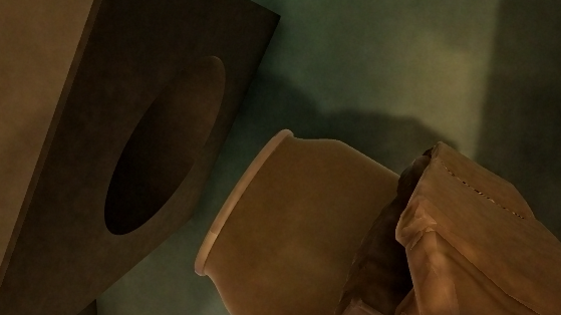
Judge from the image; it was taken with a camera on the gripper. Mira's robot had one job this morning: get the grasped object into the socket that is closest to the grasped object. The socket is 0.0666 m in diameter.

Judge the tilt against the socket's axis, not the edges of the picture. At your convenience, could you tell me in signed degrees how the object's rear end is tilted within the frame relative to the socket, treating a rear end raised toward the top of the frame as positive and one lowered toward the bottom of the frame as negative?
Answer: -4°

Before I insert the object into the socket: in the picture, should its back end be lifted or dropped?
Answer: Lifted

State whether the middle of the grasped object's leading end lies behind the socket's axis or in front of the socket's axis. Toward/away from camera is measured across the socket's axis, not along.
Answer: In front
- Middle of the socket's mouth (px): [174, 145]
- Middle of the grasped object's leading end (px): [243, 197]
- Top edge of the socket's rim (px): [222, 63]
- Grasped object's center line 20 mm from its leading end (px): [295, 227]
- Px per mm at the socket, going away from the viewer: 1.0
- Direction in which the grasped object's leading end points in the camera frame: [-0.86, -0.51, -0.03]
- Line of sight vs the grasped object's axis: 82°
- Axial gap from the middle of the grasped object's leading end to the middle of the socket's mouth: 0.030 m
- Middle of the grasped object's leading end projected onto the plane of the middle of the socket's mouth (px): [162, 158]
